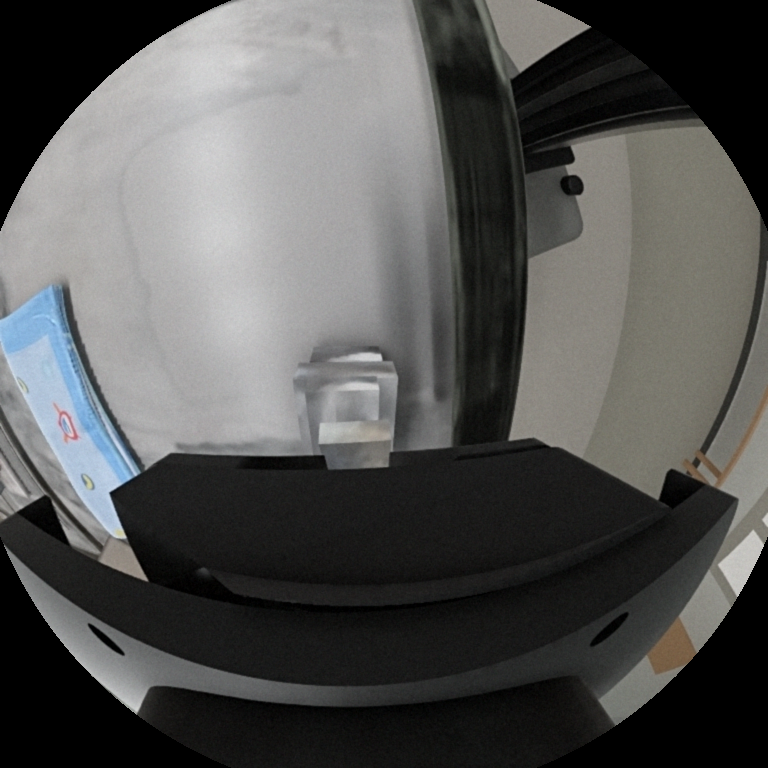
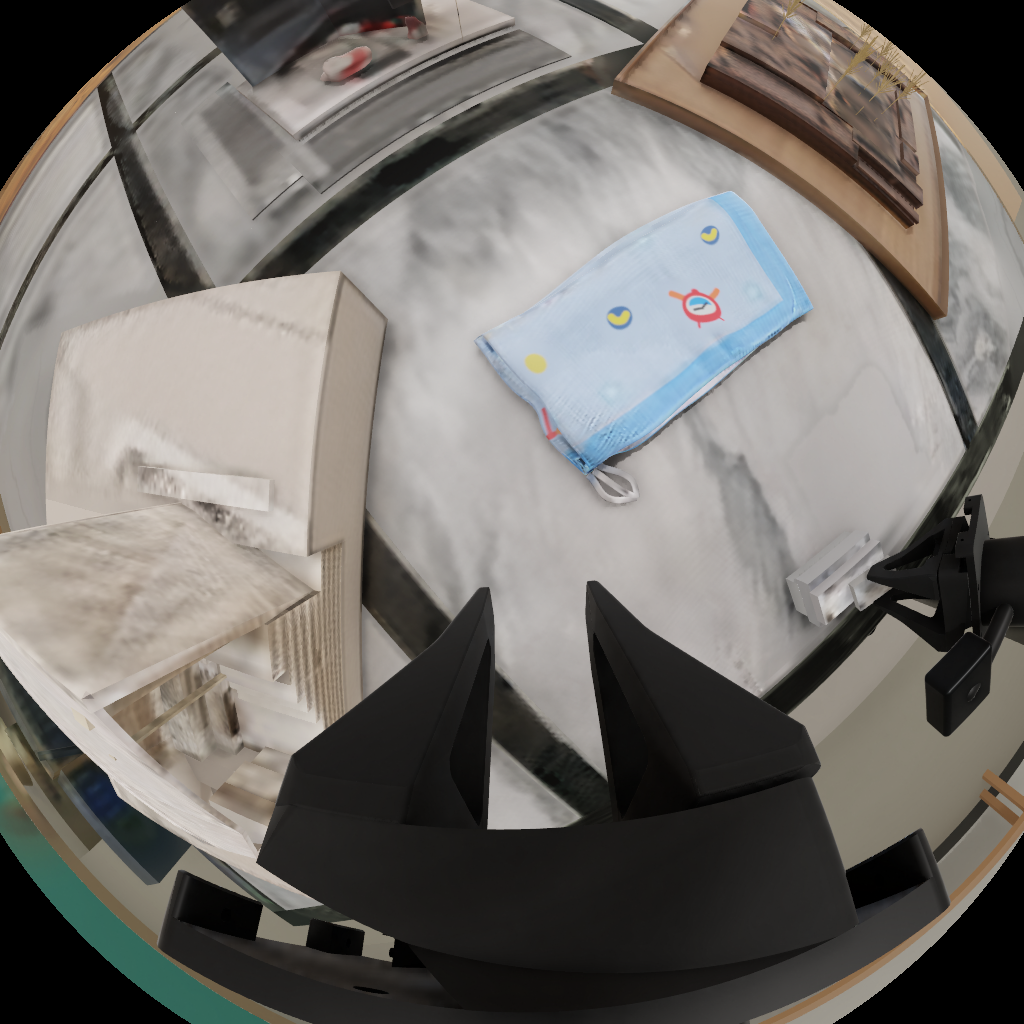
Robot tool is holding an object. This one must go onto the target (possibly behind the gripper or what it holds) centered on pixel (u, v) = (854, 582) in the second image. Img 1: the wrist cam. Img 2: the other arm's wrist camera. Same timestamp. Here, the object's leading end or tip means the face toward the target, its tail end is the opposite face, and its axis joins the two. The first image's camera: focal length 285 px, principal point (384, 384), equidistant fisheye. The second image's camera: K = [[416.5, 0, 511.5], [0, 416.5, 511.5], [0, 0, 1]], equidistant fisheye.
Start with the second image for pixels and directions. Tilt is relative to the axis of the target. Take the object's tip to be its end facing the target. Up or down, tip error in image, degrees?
Up 10°
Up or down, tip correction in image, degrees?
Down 10°
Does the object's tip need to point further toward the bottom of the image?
Yes
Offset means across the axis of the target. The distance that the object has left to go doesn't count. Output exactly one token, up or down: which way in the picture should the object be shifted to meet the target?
down
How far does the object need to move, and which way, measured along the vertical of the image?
6.1 mm toward the bottom
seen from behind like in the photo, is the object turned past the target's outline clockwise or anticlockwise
anticlockwise
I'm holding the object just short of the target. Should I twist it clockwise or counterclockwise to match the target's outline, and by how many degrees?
Clockwise, 3 degrees.
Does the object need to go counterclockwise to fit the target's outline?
No
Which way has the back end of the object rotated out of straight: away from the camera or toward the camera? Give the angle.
Toward the camera, 10°
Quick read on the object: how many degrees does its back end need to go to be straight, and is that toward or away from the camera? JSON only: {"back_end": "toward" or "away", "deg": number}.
{"back_end": "away", "deg": 10}
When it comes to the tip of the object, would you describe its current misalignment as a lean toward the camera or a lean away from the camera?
Away
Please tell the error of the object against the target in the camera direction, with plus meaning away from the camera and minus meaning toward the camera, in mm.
+13.1 mm
